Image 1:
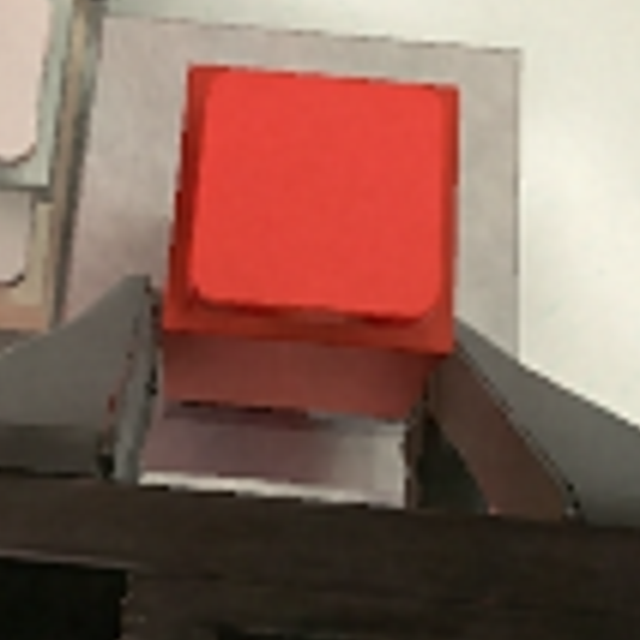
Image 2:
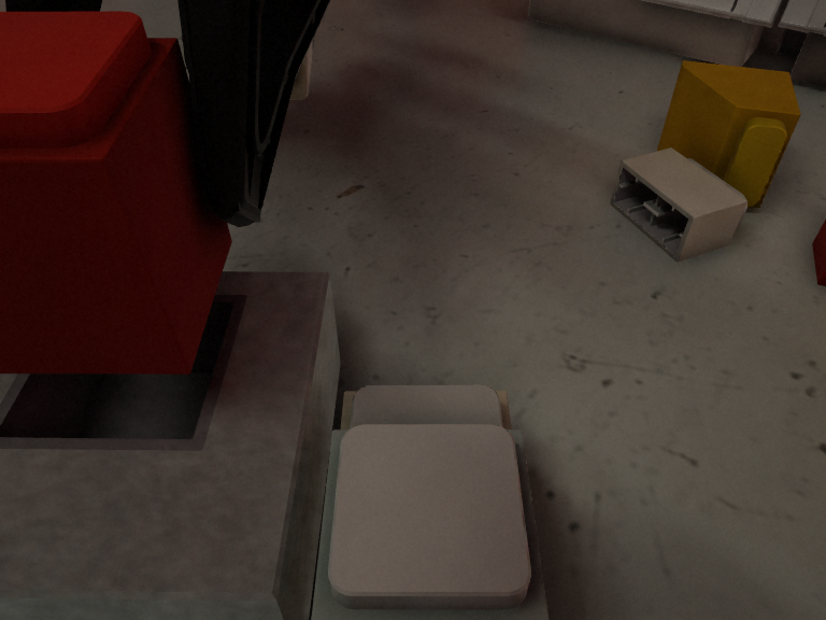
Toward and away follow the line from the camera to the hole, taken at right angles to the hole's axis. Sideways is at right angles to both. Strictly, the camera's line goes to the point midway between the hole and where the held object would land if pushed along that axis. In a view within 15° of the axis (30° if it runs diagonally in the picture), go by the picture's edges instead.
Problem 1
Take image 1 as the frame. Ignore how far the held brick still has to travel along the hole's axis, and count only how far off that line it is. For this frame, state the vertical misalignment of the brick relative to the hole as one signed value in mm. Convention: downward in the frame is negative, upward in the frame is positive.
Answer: -2 mm
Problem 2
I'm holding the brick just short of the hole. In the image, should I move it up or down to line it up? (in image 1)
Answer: up
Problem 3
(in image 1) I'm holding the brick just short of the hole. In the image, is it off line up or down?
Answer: down
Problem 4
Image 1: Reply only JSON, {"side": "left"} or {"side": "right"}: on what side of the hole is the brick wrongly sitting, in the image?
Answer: {"side": "left"}
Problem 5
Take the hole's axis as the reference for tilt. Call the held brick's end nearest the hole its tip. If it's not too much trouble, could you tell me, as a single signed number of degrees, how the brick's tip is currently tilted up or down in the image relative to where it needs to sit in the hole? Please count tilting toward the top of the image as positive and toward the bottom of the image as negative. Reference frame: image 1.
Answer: -2°
